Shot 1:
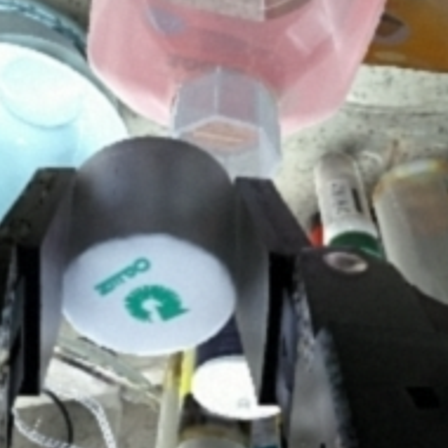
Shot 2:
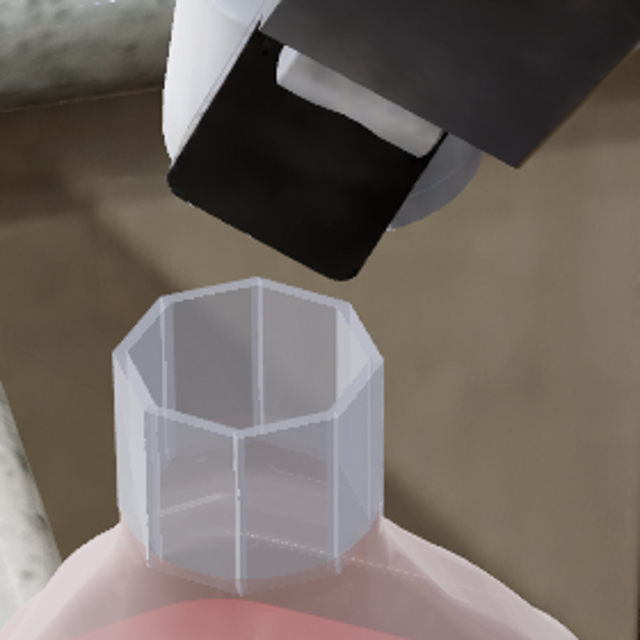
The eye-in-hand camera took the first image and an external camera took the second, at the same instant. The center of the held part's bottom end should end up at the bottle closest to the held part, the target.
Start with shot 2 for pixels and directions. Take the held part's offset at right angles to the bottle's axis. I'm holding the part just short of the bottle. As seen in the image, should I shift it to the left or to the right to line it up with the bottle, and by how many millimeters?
To the left, 8 mm

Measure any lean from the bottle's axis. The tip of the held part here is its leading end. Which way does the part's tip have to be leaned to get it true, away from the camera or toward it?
Toward

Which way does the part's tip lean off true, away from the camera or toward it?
Away

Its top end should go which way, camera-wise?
Away from the camera.

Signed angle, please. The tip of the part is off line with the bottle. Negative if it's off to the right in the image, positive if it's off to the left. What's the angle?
3°

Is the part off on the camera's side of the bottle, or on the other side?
the other side

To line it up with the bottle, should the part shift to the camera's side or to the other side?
the camera's side
